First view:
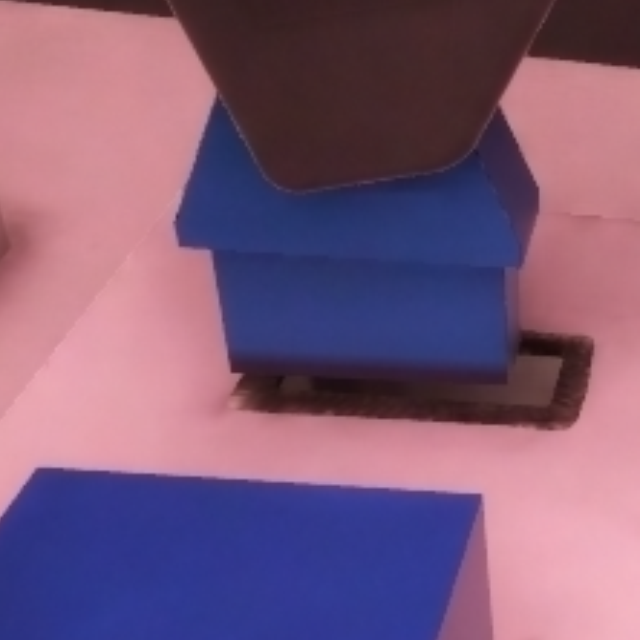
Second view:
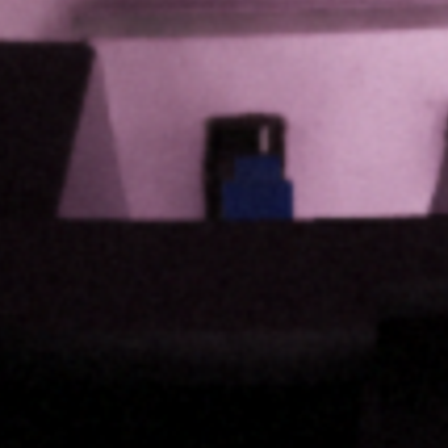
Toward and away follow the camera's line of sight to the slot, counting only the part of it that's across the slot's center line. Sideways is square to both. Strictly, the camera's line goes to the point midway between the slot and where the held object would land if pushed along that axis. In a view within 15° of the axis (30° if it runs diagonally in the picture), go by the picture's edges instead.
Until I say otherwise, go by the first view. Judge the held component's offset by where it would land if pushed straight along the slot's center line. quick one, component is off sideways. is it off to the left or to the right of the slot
to the left

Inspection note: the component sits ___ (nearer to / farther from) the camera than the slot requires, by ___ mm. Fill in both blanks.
Nearer to, 1 mm

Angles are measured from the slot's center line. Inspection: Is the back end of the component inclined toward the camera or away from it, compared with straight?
The back end is inclined 4.7° away from the camera.

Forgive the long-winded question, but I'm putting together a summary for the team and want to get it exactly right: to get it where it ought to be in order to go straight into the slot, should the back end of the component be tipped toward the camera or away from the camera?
Toward

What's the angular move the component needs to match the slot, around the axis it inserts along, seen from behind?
2.6 degrees clockwise

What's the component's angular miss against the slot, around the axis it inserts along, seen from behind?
2.6 degrees counterclockwise
